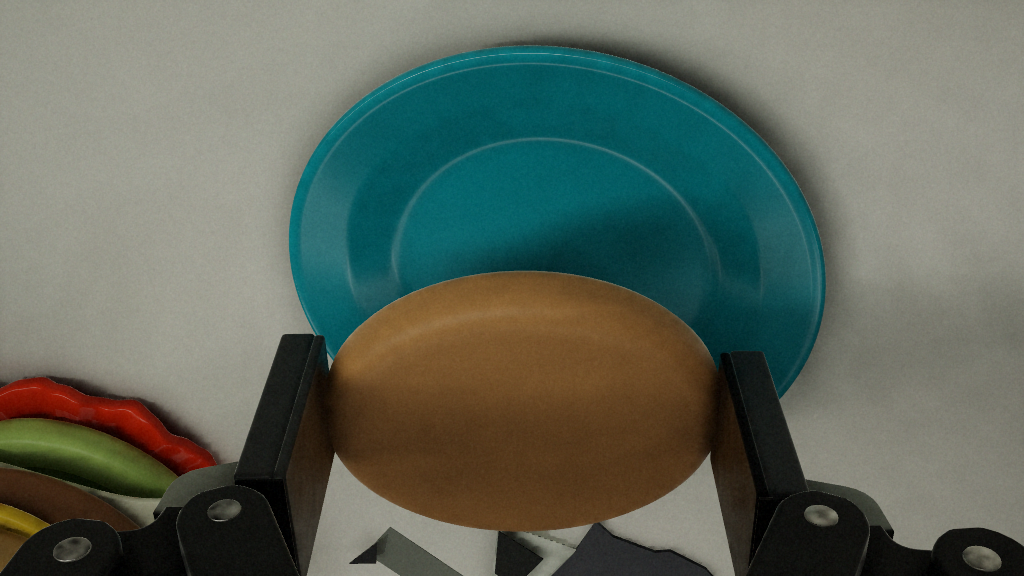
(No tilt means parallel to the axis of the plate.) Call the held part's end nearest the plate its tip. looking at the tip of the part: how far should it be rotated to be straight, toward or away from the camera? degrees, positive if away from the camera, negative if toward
+8.6°
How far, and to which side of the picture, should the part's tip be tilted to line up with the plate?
10.4° to the right
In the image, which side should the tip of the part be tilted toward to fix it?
Right
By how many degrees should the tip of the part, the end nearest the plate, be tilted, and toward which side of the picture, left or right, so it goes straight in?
10.4° to the right
